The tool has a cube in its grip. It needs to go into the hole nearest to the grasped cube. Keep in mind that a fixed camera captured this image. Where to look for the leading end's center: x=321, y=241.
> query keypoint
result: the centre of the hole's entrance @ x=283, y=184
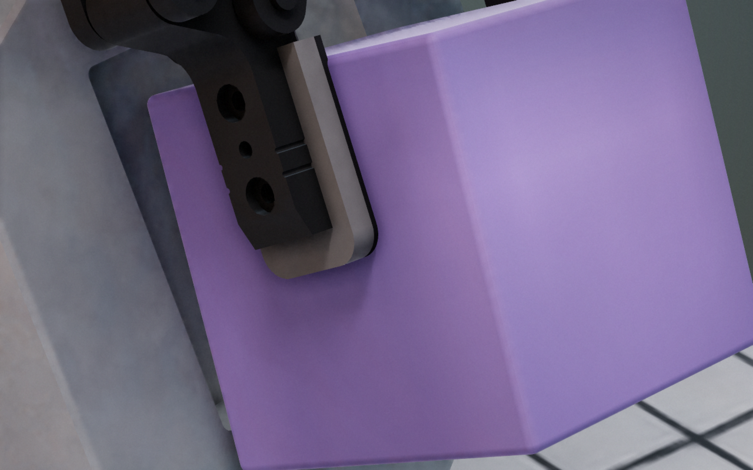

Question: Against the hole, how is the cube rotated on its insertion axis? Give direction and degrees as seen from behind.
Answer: Clockwise 8°

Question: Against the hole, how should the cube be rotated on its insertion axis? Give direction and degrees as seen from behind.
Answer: Anticlockwise 8°

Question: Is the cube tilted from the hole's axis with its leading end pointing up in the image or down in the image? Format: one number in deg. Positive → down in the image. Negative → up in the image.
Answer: -1

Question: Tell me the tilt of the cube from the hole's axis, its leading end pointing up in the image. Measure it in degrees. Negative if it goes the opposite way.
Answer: 1

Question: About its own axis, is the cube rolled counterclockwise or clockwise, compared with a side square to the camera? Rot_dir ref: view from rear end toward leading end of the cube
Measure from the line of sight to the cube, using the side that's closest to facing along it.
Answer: counterclockwise

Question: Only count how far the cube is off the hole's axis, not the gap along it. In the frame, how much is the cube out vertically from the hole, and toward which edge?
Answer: 12.0 mm, toward the bottom edge

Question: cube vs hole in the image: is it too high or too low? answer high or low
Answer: low
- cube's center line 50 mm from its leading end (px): x=522, y=210
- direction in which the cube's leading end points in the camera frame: [-0.72, 0.11, 0.68]
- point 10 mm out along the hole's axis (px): x=320, y=176
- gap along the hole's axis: 7.6 mm
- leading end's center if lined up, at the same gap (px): x=311, y=178
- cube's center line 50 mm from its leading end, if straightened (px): x=520, y=207
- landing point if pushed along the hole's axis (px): x=293, y=245
